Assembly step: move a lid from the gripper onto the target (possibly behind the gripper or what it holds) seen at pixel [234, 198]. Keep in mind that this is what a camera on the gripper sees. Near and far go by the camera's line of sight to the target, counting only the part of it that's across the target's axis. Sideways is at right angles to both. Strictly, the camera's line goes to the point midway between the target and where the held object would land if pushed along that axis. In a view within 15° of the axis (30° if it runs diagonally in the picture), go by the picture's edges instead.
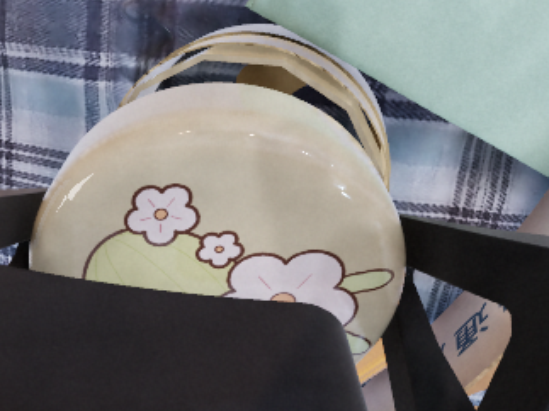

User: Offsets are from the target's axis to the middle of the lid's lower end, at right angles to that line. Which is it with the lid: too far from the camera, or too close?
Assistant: Too far from the camera, 6.0 mm.
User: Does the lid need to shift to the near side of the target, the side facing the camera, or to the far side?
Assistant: near
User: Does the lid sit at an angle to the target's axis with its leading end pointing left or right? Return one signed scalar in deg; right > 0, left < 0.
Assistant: -14
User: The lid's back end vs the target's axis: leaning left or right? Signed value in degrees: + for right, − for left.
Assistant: 14
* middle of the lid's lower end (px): (217, 247)
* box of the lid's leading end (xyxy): [48, 82, 388, 365]
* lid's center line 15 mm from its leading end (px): (216, 290)
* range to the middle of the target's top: 13.1 cm
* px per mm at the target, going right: 4.3
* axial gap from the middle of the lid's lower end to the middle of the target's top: 13.0 mm
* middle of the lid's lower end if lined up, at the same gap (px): (222, 222)
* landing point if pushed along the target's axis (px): (230, 221)
